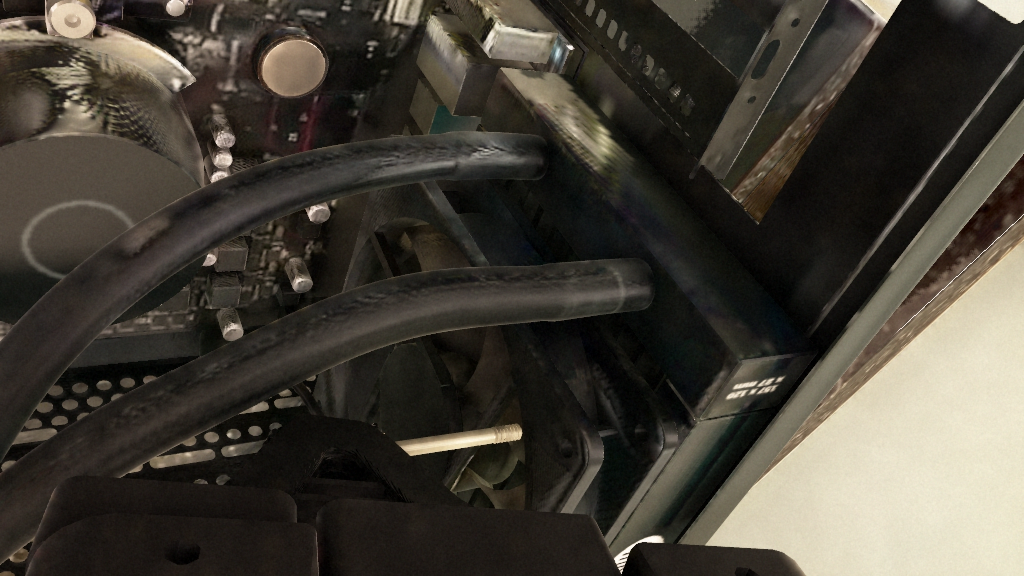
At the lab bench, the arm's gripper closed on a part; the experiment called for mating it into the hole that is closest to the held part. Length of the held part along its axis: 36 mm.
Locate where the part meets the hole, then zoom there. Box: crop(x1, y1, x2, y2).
crop(380, 280, 610, 510)
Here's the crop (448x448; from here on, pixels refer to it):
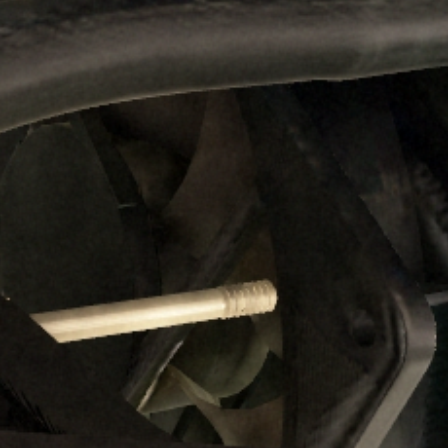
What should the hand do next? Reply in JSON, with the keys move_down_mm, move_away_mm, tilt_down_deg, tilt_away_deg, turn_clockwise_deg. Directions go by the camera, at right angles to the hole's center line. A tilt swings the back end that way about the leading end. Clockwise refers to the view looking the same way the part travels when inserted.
{"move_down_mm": 5.3, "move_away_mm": -2.7, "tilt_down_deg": 1, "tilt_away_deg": -1, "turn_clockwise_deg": 0}
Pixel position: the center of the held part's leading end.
(271, 295)
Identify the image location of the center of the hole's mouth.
(363, 328)
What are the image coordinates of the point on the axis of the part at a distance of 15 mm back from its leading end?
(146, 313)
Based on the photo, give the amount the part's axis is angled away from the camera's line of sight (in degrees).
60.0
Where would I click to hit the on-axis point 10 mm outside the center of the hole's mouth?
(286, 343)
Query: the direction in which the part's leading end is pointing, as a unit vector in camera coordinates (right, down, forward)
[0.86, -0.04, 0.51]
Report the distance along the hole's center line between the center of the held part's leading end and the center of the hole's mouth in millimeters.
9.2 mm
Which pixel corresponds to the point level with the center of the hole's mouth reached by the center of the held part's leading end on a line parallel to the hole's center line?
(340, 283)
